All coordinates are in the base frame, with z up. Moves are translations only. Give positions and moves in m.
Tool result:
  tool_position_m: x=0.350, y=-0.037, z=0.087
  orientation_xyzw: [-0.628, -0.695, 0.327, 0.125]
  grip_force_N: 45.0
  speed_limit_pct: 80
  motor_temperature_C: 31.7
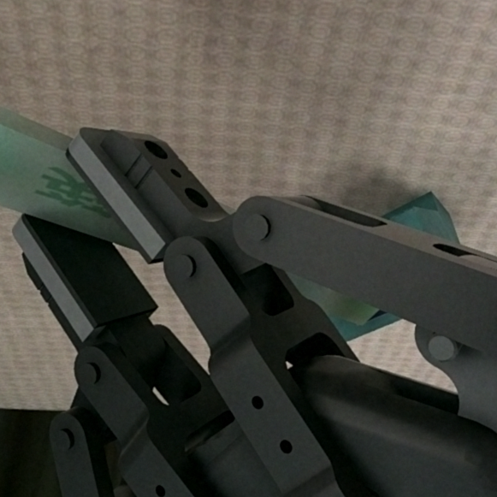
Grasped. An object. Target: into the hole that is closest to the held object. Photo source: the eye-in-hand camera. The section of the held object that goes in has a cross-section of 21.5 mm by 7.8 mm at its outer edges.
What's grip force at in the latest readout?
45.0 N
